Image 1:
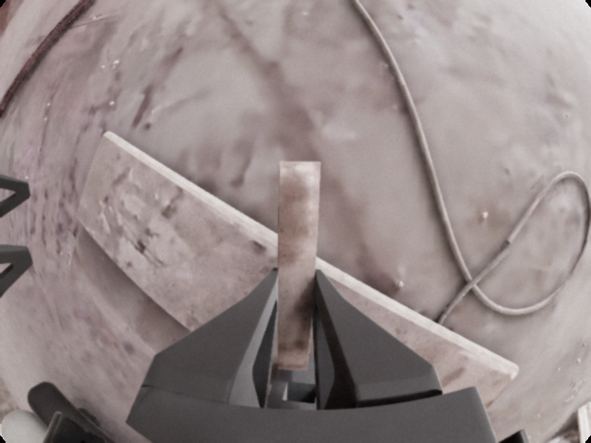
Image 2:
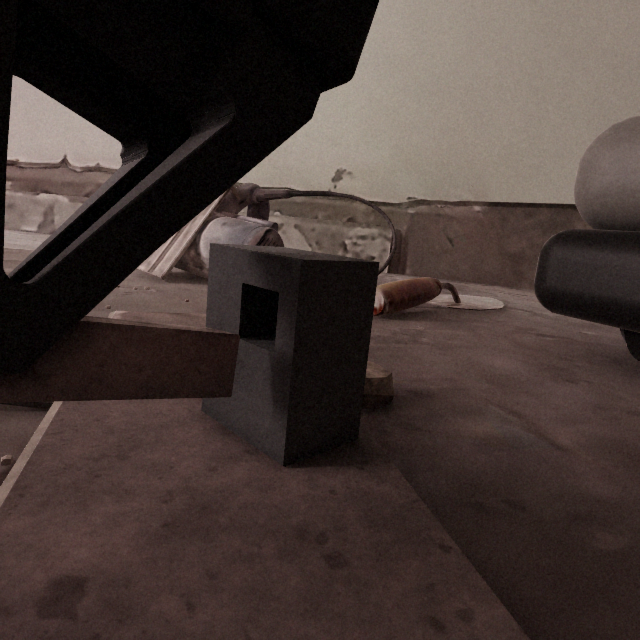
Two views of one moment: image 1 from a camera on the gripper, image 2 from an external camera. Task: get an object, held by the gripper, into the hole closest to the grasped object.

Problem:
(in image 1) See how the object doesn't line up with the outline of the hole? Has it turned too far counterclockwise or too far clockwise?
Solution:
counterclockwise
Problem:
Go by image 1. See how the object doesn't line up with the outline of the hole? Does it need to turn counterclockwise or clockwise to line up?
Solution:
clockwise
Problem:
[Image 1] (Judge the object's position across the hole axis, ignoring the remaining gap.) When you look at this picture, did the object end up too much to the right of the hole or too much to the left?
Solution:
left
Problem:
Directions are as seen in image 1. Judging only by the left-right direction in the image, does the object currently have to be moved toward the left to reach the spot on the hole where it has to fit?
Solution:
No
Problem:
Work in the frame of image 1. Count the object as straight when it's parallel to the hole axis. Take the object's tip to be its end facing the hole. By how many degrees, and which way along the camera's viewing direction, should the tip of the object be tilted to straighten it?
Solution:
9° toward the camera
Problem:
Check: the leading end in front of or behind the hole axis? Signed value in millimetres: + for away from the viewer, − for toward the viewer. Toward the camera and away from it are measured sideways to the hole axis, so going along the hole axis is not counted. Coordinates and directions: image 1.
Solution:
+10.0
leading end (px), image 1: [293, 361]
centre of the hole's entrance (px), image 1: [300, 392]
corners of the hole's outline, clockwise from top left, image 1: [287, 381], [317, 384], [314, 403], [282, 399]
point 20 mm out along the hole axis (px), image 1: [302, 365]
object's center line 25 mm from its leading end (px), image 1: [294, 327]
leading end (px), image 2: [220, 360]
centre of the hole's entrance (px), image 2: [257, 316]
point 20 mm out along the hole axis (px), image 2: [194, 321]
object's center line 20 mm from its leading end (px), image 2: [144, 357]
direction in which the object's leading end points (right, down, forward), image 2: [0.71, 0.10, 0.70]
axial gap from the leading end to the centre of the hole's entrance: 15.4 mm
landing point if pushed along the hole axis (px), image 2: [267, 353]
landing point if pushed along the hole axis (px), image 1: [292, 380]
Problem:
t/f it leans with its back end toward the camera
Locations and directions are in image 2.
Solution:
true
